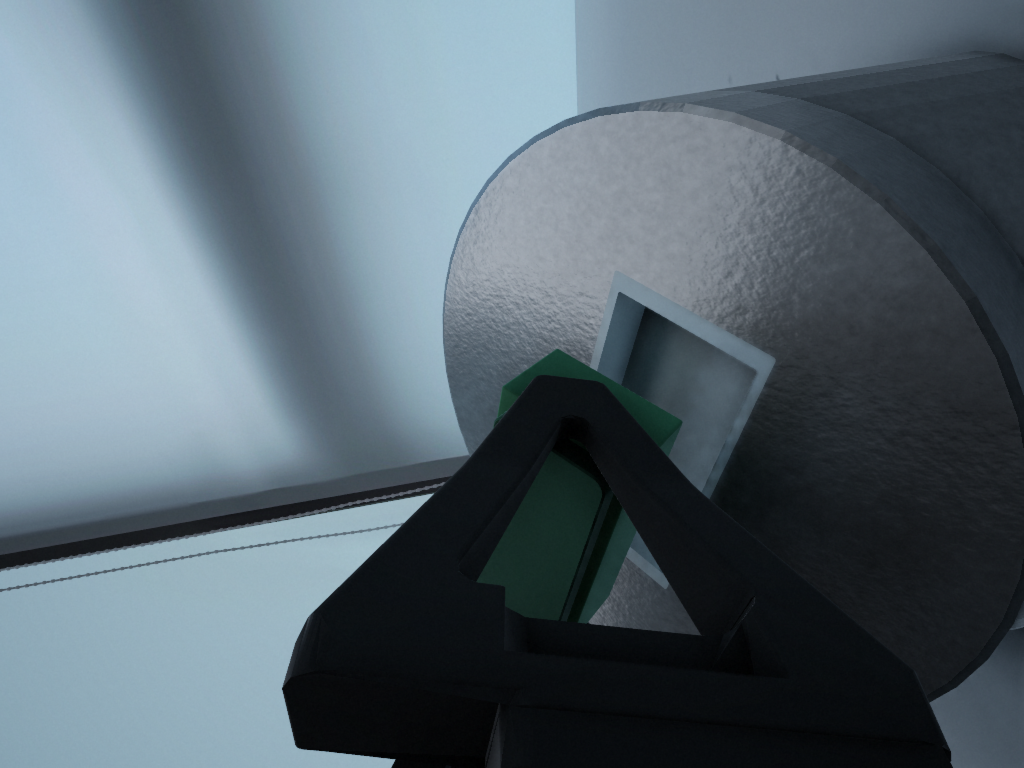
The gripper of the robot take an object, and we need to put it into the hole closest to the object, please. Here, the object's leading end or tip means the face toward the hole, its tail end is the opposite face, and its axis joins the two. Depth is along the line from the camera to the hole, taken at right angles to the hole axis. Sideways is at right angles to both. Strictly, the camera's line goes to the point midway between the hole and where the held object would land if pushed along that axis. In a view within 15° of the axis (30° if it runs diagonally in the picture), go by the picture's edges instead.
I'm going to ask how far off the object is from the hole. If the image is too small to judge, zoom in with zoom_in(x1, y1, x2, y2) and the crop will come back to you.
zoom_in(340, 140, 870, 670)
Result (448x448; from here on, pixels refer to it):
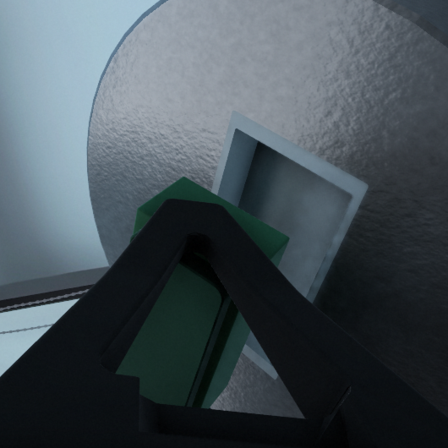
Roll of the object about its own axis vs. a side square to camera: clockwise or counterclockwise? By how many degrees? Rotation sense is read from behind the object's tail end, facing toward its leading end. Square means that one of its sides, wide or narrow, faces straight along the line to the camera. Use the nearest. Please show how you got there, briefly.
Across its leading end, its midline runs from [163, 260] to [254, 321]
Square to the camera, that would run from [168, 250] to [247, 331]
So it's rolled about 19° counterclockwise
=> 19 degrees counterclockwise
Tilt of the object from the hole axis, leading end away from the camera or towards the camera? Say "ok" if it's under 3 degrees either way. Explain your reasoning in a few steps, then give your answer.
If it were straight, the object would be seen about 52° from end-on
It's seen about 50° from end-on
Its tail end leans 52 - 50 = 2° towards the camera, so its leading end points away from the camera
=> ok
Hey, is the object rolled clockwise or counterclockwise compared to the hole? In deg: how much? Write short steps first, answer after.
Across its leading end, its midline runs from [163, 260] to [254, 321]
Matched to the hole, that would run from [163, 261] to [255, 320]
So it's rolled about 1° clockwise
=> 1 degree clockwise
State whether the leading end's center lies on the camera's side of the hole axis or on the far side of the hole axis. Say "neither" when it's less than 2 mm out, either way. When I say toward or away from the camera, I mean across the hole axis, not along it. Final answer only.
Far side
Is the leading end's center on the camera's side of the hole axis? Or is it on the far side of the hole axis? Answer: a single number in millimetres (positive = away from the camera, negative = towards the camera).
8.3
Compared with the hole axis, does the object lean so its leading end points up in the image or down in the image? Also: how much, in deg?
7 degrees up
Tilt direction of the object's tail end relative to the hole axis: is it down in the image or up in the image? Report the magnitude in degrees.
7 degrees down
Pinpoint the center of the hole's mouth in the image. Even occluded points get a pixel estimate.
[255, 256]
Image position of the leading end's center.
[207, 290]
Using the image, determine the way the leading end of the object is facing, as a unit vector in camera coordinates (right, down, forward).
[0.62, -0.43, 0.66]
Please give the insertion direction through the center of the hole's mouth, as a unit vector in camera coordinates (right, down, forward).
[0.71, -0.36, 0.61]
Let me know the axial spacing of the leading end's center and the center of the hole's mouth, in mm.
15.4
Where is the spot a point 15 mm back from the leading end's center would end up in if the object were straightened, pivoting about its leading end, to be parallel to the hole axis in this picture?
[171, 315]
